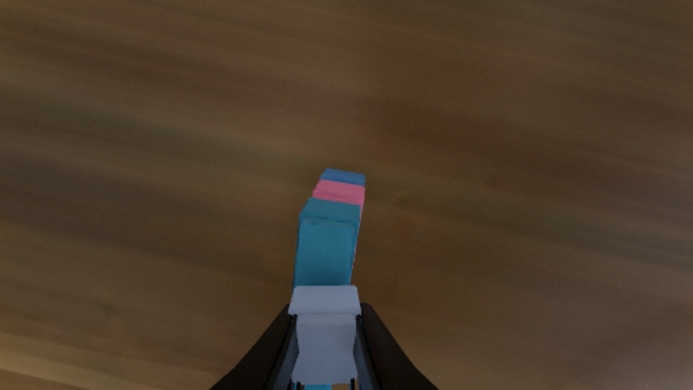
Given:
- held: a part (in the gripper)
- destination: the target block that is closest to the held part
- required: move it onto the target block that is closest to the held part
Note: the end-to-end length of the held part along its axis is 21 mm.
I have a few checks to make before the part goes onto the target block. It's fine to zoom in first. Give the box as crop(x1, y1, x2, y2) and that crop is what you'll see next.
crop(170, 110, 450, 390)
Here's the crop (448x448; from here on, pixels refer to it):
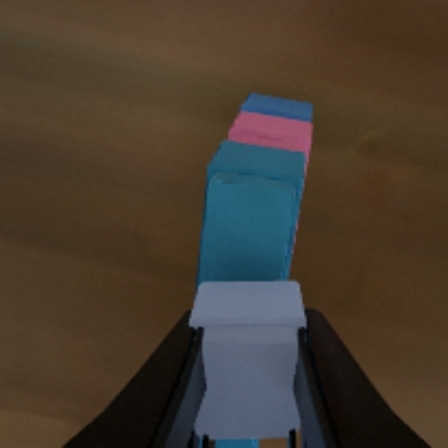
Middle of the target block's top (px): (241, 268)
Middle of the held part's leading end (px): (249, 327)
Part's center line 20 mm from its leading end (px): (247, 389)
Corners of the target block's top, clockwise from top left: (207, 178), (296, 192), (271, 348), (191, 335)
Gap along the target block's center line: 5.0 mm
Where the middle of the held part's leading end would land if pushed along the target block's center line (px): (252, 311)
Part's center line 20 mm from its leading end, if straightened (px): (232, 407)
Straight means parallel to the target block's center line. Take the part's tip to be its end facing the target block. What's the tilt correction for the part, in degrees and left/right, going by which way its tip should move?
5° right
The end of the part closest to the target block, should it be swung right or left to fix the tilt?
It should be swung right.
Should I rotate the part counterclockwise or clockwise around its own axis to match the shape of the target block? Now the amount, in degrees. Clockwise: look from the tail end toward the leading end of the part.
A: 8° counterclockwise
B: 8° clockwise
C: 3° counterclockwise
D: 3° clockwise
B
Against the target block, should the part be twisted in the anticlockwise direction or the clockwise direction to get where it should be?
clockwise
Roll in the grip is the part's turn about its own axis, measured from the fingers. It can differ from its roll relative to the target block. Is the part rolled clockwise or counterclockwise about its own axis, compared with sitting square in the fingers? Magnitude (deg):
Counterclockwise, 1°
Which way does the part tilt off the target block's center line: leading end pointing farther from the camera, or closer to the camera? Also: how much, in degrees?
Farther, 12°
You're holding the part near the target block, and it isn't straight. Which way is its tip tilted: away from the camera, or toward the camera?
away
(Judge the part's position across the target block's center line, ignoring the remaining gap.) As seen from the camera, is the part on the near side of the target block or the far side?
far
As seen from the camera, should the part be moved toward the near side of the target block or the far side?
near
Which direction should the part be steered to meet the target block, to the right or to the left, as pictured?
It should be steered to the left.
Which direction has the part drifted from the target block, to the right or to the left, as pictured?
It has drifted to the right.
